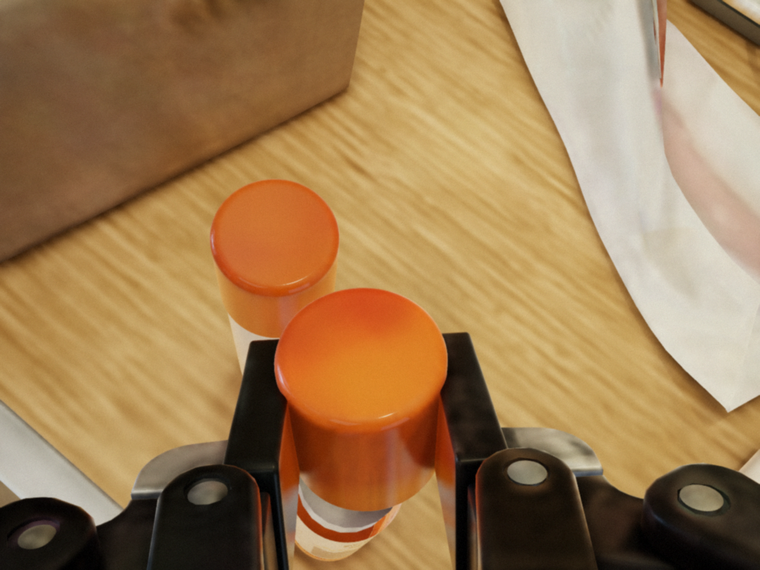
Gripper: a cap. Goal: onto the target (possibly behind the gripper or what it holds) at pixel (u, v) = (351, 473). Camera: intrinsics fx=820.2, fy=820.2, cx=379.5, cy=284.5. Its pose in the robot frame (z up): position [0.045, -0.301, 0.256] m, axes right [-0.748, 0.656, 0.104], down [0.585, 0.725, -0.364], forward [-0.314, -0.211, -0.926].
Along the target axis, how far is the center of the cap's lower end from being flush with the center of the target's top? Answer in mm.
Hard to tell from nearly end-on: roughly 11 to 29 mm. A side view would help.
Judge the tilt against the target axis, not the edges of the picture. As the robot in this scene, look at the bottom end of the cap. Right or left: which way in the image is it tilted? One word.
right
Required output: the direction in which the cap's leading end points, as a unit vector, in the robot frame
[0.11, 0.30, -0.95]
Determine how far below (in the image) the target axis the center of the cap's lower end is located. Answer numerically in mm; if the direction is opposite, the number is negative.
-2.2
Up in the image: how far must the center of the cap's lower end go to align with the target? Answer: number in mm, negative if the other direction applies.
-2.2
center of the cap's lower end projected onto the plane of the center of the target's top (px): x=356, y=462
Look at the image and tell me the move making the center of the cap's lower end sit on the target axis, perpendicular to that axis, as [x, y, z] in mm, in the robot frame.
[2.1, 1.0, 0.0]
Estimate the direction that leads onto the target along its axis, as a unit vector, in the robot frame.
[0.00, 0.00, -1.00]
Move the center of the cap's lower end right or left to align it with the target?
left
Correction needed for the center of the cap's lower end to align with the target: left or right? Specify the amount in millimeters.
left, 0.9 mm
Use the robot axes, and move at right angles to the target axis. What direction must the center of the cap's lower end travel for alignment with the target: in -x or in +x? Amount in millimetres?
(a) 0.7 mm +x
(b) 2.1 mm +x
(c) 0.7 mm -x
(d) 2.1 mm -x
b
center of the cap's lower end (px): x=366, y=440
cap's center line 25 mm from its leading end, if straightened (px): x=382, y=408
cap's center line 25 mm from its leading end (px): x=362, y=361
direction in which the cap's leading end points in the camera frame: [0.01, 0.63, 0.78]
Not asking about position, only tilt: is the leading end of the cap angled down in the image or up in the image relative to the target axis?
down
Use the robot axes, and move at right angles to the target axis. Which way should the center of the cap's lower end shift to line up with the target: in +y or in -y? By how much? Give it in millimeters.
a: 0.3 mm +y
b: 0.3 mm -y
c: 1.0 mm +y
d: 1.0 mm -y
c
